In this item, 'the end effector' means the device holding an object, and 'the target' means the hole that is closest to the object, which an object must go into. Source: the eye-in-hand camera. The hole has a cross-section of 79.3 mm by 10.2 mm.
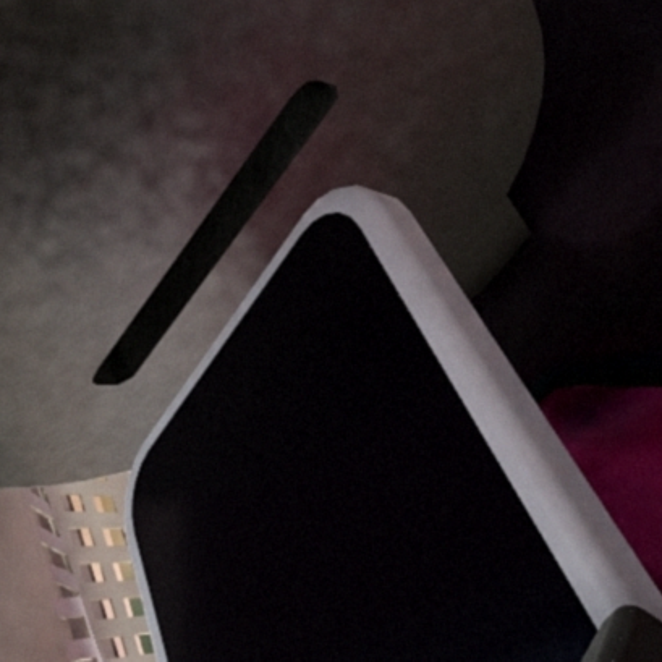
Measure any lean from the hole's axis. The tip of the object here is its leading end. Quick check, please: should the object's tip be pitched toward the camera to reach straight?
Yes
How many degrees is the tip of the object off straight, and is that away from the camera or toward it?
10.9°, away from the camera
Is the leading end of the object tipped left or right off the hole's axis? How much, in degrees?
5.1 deg right
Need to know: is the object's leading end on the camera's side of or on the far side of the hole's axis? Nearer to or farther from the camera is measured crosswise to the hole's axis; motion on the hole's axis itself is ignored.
Camera's side
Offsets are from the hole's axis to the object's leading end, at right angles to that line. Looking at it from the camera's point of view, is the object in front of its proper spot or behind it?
front
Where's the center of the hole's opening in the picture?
(207, 245)
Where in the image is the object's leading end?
(236, 335)
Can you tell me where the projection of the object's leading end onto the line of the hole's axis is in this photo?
(261, 340)
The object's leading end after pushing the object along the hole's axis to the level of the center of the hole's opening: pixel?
(182, 238)
